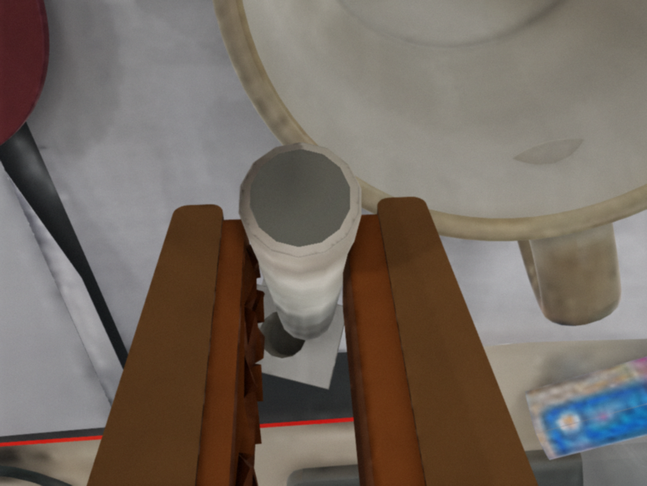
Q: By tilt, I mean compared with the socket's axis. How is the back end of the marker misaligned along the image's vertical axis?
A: Tilted up
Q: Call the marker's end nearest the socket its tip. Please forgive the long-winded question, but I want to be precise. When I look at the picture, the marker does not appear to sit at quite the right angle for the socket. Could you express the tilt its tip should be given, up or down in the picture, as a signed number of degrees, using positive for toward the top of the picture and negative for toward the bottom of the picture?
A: +4.4°
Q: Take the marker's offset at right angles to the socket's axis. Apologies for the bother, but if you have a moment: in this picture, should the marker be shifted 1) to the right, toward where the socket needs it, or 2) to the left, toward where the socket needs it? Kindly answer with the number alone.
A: 2
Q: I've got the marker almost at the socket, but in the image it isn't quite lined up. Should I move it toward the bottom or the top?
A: bottom
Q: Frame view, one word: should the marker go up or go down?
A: down
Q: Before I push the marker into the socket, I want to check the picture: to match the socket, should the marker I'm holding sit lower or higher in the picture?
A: lower
